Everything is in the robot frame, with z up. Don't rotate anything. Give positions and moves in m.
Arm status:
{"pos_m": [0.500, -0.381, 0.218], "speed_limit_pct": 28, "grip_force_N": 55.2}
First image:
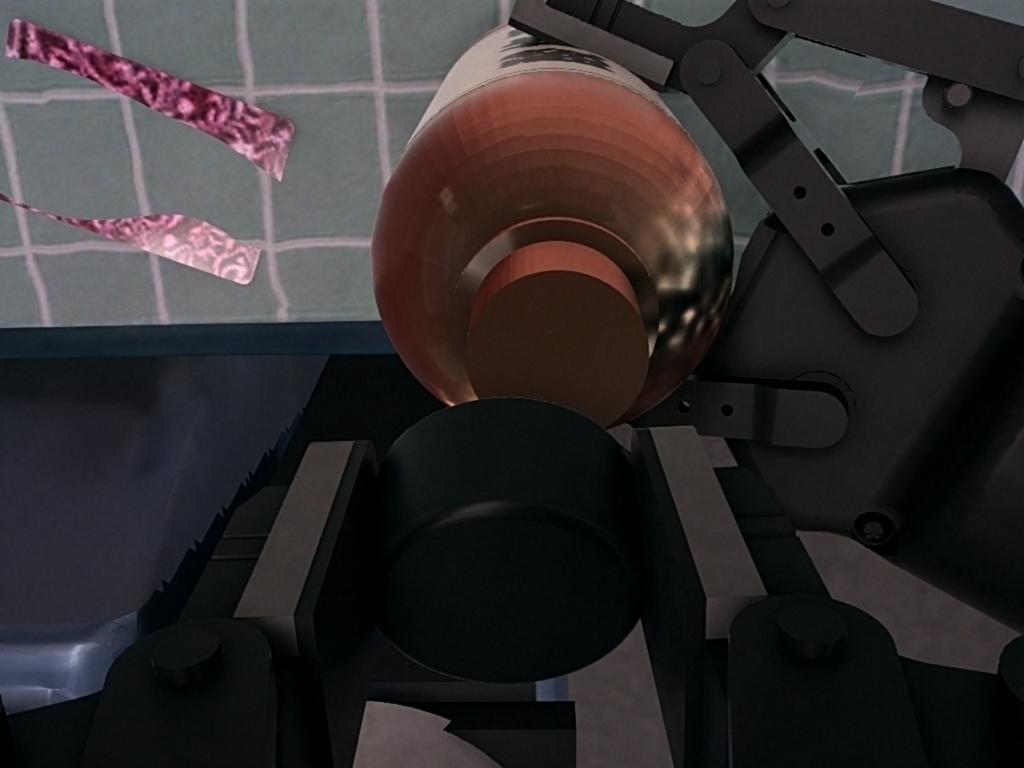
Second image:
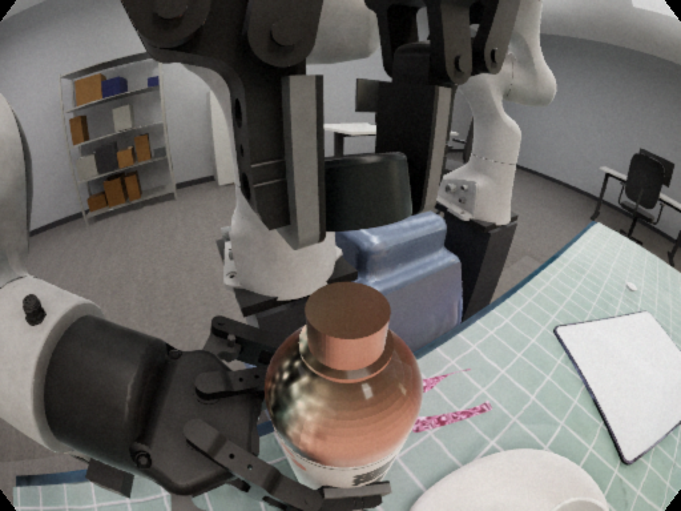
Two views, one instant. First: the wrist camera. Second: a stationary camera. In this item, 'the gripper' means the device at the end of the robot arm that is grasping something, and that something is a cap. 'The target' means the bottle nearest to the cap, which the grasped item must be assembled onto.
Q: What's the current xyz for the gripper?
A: [0.500, -0.381, 0.218]
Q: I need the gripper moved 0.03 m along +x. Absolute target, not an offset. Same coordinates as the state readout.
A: [0.530, -0.381, 0.218]
